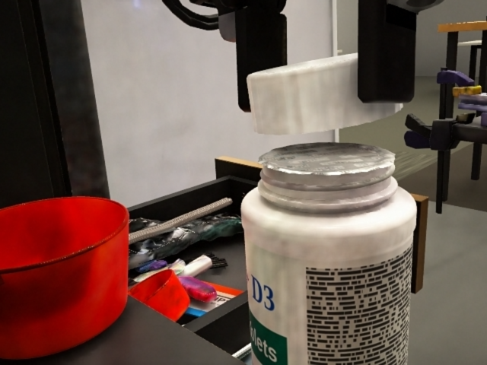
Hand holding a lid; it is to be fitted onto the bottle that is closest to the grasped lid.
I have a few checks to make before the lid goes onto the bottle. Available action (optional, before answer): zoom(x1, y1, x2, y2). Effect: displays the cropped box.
zoom(170, 0, 460, 290)
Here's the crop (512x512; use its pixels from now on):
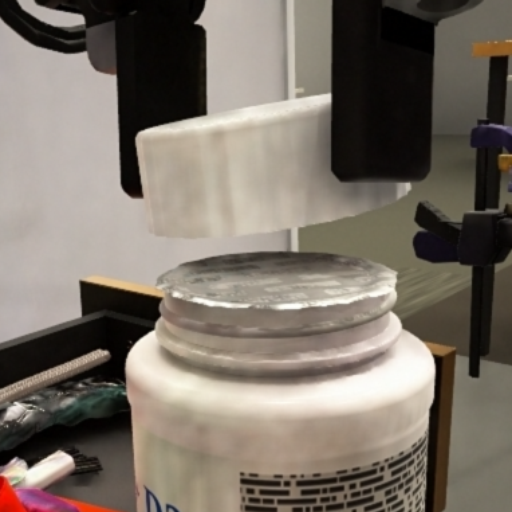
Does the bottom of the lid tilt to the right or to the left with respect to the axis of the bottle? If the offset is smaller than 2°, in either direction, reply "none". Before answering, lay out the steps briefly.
Bottom at (275, 208)
10 mm back along its center line: (268, 158)
If it were straight, that would be at (274, 157)
The difference has a component of 6.3 px to the left
At about 5.19 px/mm, that's 6.3 / 5.19 = 1.2 mm
Its back end leans asin(1.2 / 10) = 7° that way, so its bottom points to the right
So: right
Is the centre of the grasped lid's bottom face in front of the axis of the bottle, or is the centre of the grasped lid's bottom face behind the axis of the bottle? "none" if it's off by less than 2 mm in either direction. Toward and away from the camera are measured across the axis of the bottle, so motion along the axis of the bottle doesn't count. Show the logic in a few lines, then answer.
Bottom at (275, 208), bottle at (275, 273)
Gap along the axis ≈ 6.4 mm
Pushed straight on, it lands at (275, 240)
Its miss has a component of 32.9 px away from the viewer
Scale that way ≈ 1.21 px/mm
Offset = 32.9 / 1.21 = 27.2 mm
So: behind
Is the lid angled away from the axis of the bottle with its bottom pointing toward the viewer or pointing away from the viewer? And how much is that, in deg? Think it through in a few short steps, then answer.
If it were straight, the lid would be seen about 80° from end-on
It's seen about 81° from end-on
Its back end leans 81 - 80 = 1° away from the viewer, so its bottom points toward the viewer
So: toward, 1°
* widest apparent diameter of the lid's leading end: 265 px
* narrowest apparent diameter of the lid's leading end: 40 px
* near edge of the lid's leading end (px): (275, 231)
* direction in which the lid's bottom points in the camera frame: [0.18, 0.95, 0.25]
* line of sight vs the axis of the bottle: 76°
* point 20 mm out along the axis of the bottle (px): (273, 154)
